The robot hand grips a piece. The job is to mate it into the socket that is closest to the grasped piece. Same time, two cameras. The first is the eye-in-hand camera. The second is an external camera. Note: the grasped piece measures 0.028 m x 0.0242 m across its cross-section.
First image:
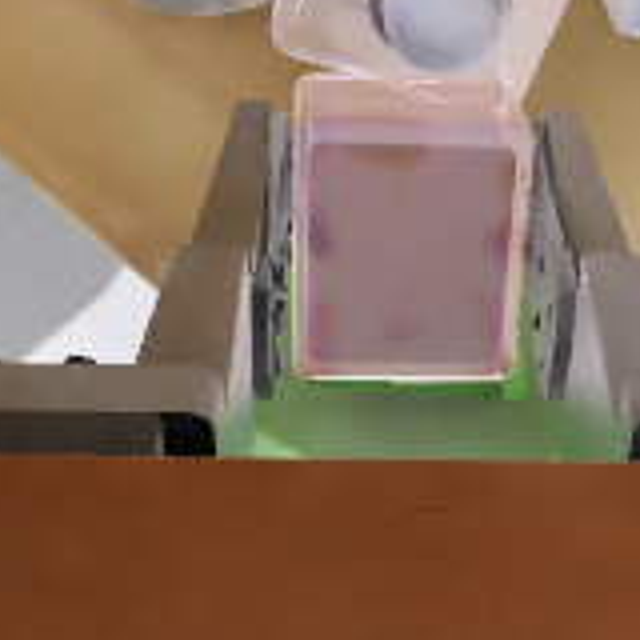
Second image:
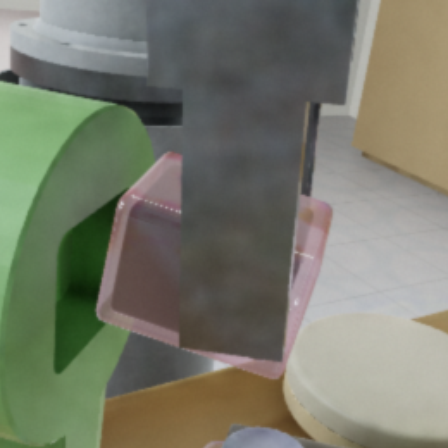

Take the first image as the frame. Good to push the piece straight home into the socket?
Not yet. Swing the piece's rear end 4° to the right and 7° nearer to the camera, pivoting on its leading end. Twist it 2° clockwise, as seen from its rear end. Move the piece 2 mm to the right and 9 mm further from the camera. Then push it straight in.

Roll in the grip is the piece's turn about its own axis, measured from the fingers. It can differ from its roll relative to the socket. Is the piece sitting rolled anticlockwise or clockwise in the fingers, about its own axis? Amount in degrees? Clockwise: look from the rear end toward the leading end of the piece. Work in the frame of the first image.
Anticlockwise, 3°
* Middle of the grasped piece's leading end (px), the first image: (398, 342)
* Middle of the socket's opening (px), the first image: (413, 338)
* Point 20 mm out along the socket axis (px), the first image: (430, 212)
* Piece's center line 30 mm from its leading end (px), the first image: (409, 124)
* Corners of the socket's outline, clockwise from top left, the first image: (307, 280), (511, 297), (529, 401), (301, 385)
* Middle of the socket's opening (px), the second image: (96, 276)
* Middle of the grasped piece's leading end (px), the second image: (132, 230)
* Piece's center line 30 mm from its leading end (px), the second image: (291, 283)
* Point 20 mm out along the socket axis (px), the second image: (200, 301)
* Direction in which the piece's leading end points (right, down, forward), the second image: [-0.95, -0.32, 0.05]
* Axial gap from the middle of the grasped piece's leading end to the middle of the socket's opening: 5 mm
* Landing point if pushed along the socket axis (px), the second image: (105, 224)
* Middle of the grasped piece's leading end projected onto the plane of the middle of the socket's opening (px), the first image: (394, 373)
